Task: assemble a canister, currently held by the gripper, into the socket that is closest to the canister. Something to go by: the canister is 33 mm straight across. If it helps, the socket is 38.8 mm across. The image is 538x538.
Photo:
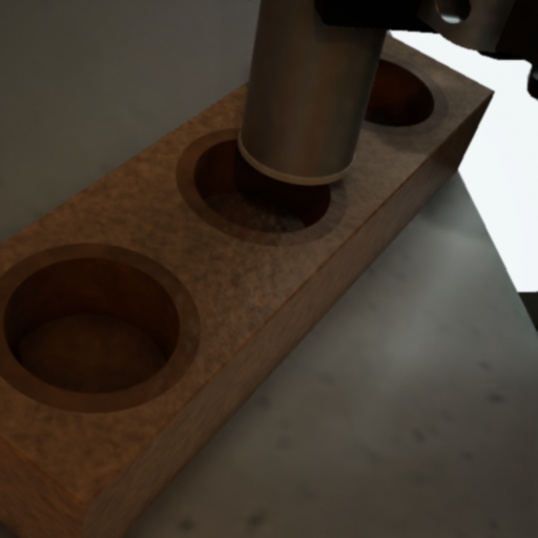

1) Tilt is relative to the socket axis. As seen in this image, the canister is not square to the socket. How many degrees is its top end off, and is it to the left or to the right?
4 degrees, to the left

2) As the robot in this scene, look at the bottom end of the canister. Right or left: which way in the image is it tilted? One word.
right

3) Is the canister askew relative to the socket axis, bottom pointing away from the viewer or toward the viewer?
Toward

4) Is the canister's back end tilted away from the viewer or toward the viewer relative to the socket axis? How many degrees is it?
Away, 4°

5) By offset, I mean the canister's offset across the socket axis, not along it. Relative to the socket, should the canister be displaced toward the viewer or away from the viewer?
Toward the viewer

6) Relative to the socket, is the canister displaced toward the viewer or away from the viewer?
Away from the viewer

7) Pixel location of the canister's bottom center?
(296, 150)

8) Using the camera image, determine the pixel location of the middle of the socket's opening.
(262, 183)

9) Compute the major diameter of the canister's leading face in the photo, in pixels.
118 px

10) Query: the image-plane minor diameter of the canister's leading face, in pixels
65 px

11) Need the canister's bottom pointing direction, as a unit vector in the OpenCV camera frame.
[-0.15, 0.73, 0.66]

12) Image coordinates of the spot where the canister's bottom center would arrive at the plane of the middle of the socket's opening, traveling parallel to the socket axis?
(290, 169)

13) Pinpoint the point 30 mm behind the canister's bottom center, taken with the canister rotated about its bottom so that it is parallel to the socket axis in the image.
(322, 58)

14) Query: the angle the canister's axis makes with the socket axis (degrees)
5°
